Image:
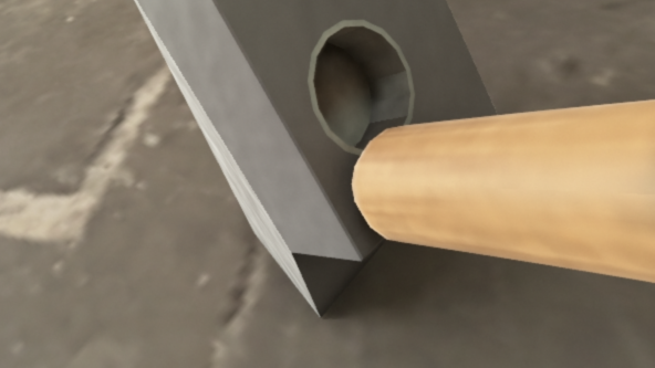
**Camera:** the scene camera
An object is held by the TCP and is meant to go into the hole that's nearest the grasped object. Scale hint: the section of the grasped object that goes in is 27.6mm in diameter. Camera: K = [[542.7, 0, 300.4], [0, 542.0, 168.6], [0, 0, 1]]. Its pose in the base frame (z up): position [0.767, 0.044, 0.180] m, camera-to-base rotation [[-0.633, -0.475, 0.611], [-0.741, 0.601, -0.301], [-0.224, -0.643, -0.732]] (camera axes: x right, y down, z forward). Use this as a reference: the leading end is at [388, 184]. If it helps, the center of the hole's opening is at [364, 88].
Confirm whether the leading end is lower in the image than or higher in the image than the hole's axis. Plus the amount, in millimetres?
25.0 mm lower

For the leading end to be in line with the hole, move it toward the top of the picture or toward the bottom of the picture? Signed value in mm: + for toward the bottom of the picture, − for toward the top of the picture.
-25.0

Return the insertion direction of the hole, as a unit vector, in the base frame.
[0.83, 0.19, -0.52]

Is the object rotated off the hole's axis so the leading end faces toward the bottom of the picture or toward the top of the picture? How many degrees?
0 deg

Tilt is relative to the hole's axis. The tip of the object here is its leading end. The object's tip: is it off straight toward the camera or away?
Away, by 7°.

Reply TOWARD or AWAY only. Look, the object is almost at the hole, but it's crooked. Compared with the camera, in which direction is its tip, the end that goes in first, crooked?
AWAY

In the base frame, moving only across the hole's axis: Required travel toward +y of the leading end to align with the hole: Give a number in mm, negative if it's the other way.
-12.5

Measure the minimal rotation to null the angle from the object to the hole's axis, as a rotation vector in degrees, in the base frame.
[4, -3, 5]
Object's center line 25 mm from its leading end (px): [459, 182]
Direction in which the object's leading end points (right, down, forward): [-0.45, 0.04, 0.89]
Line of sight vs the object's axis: 36 deg
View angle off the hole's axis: 42 deg
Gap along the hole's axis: 4.3 mm
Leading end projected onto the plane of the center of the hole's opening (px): [376, 184]
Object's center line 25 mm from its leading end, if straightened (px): [469, 180]
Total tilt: 7 deg
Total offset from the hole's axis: 25.1 mm
